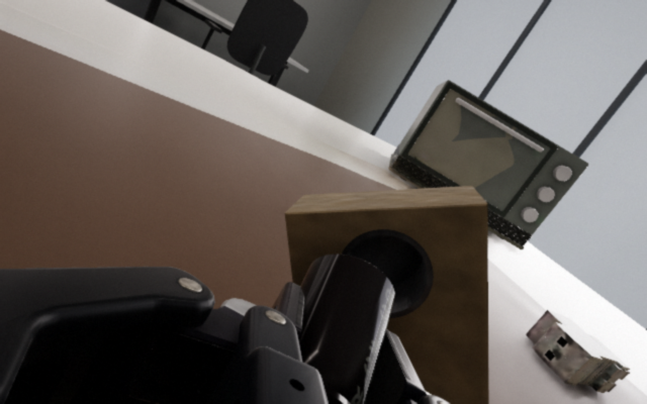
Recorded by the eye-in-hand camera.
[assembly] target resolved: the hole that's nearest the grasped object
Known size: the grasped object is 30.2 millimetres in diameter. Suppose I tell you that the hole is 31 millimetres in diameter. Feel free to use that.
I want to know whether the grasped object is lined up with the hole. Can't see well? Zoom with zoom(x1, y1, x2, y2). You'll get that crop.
zoom(240, 120, 510, 390)
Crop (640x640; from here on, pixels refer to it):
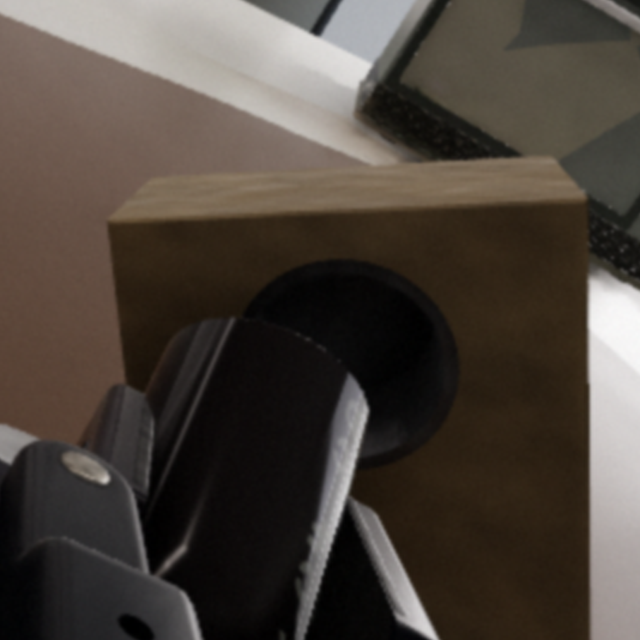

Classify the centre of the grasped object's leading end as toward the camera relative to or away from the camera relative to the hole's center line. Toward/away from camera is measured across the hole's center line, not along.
Toward

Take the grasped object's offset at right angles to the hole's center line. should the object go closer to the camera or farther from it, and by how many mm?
farther from the camera, 1.1 mm

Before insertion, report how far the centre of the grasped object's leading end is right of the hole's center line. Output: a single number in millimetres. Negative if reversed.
-10.7

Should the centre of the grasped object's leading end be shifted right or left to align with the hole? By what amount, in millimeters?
Right, 10.7 mm

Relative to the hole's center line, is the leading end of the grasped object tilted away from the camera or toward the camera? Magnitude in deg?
Toward, 28°

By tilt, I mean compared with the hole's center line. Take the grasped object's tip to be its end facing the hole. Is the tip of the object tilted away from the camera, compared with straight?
No

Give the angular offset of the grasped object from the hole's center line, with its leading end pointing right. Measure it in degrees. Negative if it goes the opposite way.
7

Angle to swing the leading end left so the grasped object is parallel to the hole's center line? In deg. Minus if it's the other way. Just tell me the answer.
7
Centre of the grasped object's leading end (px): (265, 387)
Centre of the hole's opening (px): (342, 367)
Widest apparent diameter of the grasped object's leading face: 214 px
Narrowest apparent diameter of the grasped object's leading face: 125 px
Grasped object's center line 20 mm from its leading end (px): (219, 507)
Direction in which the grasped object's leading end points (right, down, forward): [0.34, -0.63, 0.70]
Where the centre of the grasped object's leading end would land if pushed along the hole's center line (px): (276, 347)
